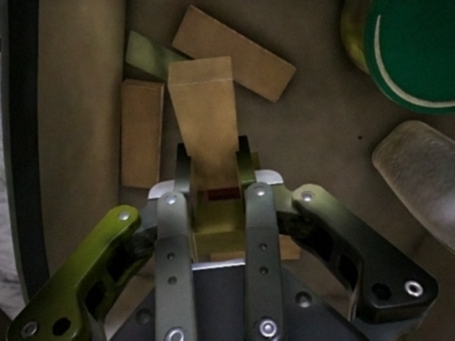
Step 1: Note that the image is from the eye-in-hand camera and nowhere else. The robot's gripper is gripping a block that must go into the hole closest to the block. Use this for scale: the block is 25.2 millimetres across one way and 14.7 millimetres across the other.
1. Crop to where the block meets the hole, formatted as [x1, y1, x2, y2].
[90, 30, 300, 240]
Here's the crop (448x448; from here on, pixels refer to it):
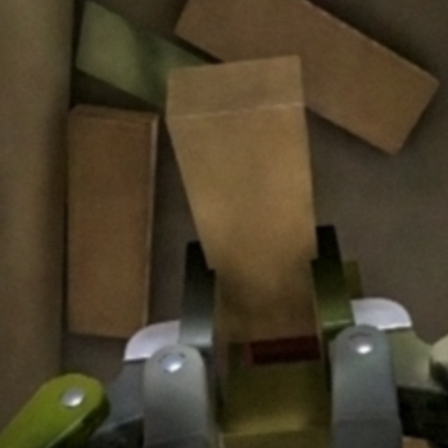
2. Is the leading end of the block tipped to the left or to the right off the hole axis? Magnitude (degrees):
Right, 2 deg
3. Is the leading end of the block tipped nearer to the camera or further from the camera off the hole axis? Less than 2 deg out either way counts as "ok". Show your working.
If it were straight, the block would be seen about 28° from end-on
It's seen about 35° from end-on
Its tail end leans 35 - 28 = 7° further from the camera, so its leading end points nearer to the camera
Answer: Nearer
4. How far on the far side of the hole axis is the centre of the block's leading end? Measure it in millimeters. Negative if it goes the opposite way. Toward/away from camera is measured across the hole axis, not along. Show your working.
Leading end at (275, 316), hole at (292, 335)
Gap along the axis ≈ 1.9 mm
Pushed straight in, it lands at (276, 320)
Its miss has a component of 17.3 px further from the camera
Scale that way ≈ 3.31 px/mm
Offset = 17.3 / 3.31 = 5.2 mm
Answer: +5.2
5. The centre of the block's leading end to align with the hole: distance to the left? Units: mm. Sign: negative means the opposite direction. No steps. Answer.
-3.9
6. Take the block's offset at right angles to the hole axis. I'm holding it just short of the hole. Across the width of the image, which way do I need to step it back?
To the right.
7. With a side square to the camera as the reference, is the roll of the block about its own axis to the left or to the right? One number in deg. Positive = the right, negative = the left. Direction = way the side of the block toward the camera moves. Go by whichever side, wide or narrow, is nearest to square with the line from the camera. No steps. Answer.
-6
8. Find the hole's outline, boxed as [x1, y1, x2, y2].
[243, 306, 343, 365]
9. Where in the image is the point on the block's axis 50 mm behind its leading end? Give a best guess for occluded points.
(251, 183)
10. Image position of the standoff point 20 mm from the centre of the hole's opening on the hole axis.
(289, 299)
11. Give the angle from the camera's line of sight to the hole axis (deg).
26 deg
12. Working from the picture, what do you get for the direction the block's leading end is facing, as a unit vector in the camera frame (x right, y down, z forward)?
[0.08, 0.58, 0.81]
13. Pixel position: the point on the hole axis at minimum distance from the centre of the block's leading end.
(292, 332)
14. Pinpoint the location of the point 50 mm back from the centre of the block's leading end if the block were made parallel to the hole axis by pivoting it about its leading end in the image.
(260, 205)
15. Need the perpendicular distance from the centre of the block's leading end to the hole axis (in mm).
6.5 mm
